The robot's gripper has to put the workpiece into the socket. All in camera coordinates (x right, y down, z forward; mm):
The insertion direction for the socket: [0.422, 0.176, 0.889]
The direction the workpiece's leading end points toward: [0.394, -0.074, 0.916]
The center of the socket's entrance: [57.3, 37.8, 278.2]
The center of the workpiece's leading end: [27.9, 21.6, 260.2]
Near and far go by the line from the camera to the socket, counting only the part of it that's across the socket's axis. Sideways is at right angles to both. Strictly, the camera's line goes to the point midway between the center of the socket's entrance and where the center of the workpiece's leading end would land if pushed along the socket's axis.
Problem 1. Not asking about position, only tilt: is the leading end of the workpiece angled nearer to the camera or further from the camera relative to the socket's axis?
further
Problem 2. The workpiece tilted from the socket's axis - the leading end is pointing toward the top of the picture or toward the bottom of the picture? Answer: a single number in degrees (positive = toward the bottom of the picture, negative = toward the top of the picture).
-14
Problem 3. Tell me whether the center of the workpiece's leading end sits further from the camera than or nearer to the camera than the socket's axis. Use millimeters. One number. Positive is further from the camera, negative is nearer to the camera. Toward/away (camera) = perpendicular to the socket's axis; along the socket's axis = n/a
21
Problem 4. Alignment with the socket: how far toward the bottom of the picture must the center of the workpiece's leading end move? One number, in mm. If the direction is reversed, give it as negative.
7
